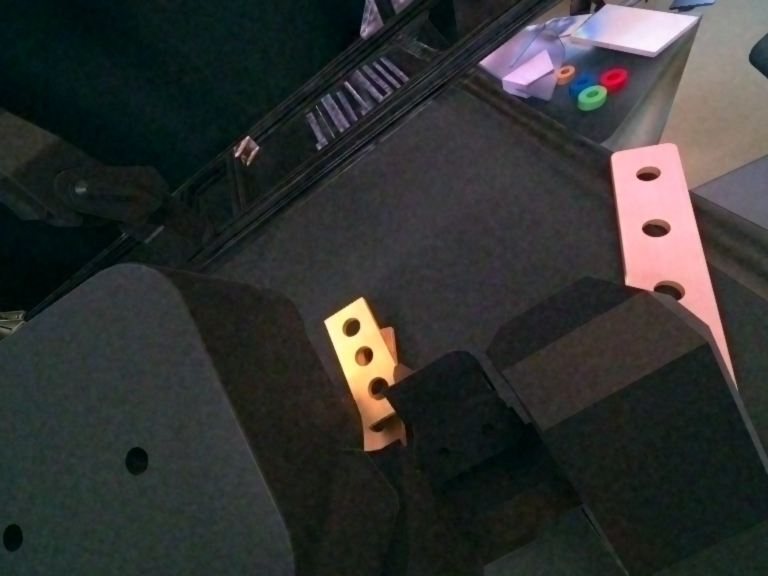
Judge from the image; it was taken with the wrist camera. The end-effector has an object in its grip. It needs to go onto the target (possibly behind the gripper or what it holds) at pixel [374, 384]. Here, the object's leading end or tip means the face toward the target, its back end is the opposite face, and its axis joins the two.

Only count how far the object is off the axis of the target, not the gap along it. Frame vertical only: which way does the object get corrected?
Toward the bottom
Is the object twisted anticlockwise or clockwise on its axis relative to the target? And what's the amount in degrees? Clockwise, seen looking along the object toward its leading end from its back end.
19 degrees anticlockwise
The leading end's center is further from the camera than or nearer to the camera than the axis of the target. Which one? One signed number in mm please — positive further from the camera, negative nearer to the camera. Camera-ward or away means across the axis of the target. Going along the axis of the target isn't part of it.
3.5
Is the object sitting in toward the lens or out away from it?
out
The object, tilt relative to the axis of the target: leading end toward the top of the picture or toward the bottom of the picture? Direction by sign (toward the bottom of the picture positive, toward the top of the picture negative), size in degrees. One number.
0
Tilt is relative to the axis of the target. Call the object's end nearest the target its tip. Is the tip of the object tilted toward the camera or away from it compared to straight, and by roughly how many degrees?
Away from the camera, 6°
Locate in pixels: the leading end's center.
[366, 357]
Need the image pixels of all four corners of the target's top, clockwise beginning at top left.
[351, 336], [391, 325], [404, 446], [355, 453]
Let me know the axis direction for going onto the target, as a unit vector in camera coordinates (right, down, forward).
[0.44, 0.44, 0.79]
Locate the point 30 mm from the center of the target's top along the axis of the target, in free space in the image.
[349, 374]
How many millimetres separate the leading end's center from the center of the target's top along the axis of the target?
15.3 mm
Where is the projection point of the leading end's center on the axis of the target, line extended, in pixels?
[362, 379]
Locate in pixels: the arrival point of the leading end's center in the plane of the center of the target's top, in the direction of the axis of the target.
[378, 364]
